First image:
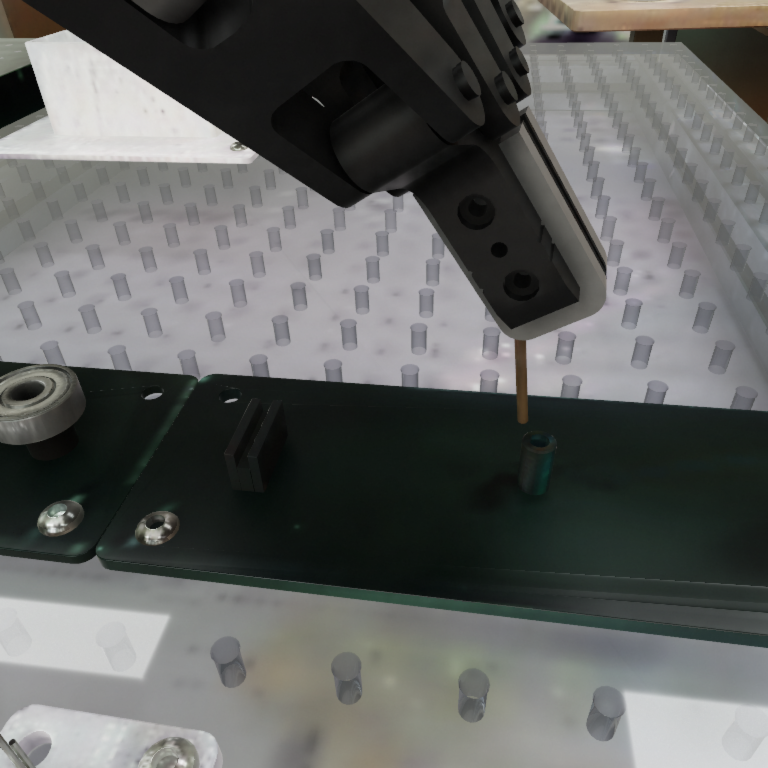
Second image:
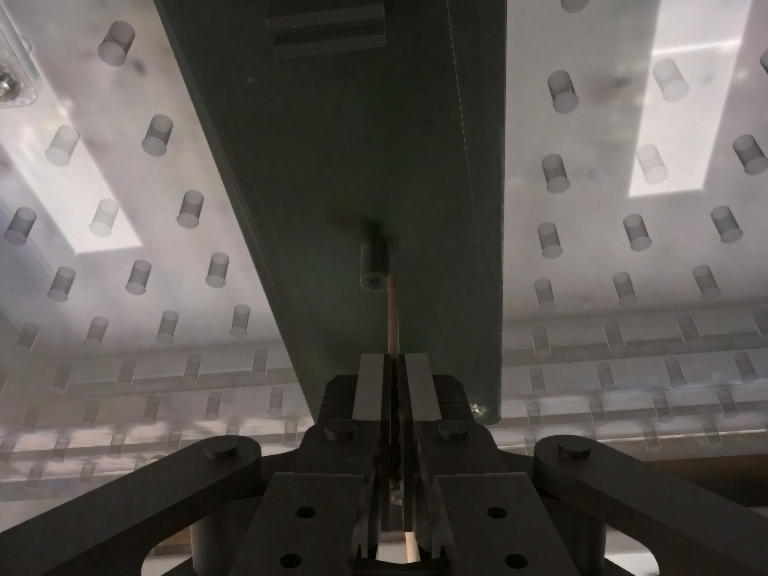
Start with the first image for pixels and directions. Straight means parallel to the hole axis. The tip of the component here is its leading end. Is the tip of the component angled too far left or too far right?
Too far right
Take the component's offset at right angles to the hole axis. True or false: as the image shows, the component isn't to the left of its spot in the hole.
False
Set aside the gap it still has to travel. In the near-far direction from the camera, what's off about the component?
It's too far from the camera.
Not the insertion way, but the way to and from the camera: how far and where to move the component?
4 mm closer to the camera
